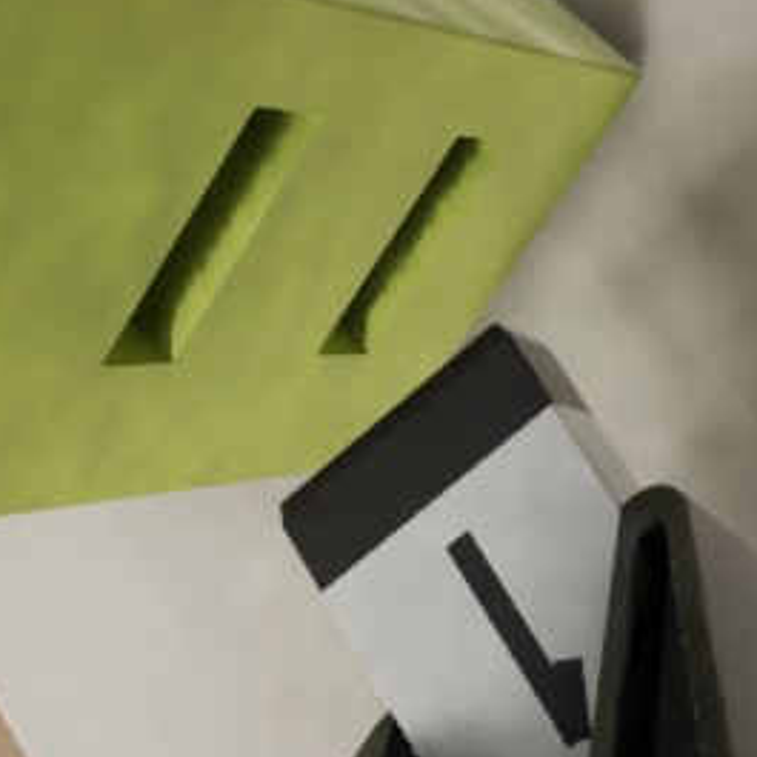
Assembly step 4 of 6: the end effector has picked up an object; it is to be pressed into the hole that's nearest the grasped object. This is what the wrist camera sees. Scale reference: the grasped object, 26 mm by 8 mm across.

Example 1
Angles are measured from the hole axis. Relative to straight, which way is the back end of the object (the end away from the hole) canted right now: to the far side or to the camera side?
Camera side

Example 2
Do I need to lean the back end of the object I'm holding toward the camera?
No.

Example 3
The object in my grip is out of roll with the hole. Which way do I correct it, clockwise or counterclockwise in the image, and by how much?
Counterclockwise, by 9°.

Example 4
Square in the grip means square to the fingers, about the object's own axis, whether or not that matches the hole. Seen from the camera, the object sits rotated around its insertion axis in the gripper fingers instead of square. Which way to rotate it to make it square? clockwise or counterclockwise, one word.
counterclockwise

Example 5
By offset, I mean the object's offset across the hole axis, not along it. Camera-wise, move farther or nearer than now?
Farther

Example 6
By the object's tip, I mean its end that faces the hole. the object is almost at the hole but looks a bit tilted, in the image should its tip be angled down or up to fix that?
its tip should be angled down.

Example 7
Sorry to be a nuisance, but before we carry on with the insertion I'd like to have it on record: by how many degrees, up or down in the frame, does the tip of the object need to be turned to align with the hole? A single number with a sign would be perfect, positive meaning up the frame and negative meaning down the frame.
-13°

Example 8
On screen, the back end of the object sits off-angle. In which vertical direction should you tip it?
Up
